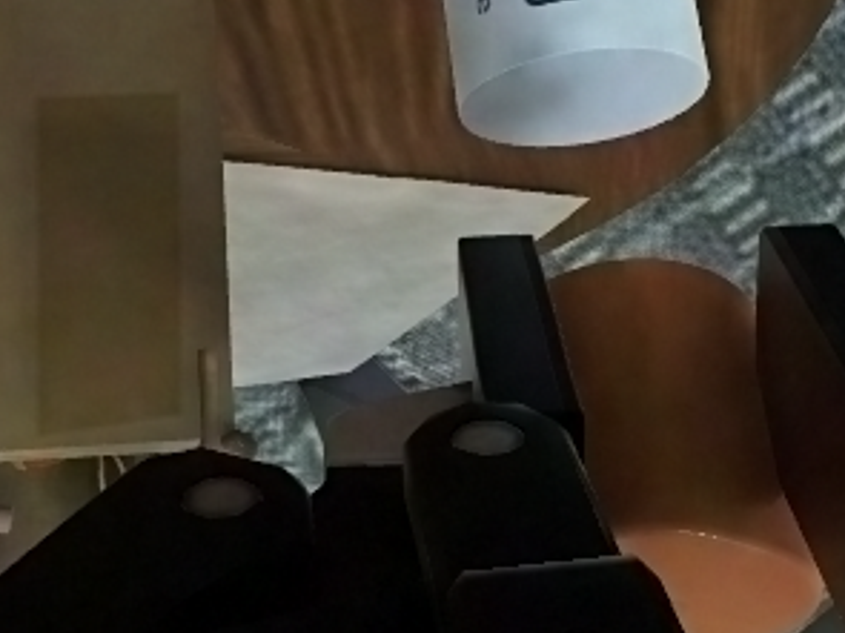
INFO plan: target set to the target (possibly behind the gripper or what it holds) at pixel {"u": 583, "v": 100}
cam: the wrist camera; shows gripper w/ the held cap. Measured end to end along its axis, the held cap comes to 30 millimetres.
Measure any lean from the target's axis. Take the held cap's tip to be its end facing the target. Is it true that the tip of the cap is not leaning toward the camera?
Yes
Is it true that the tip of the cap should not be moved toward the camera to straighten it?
No
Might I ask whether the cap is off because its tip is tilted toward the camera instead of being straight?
No
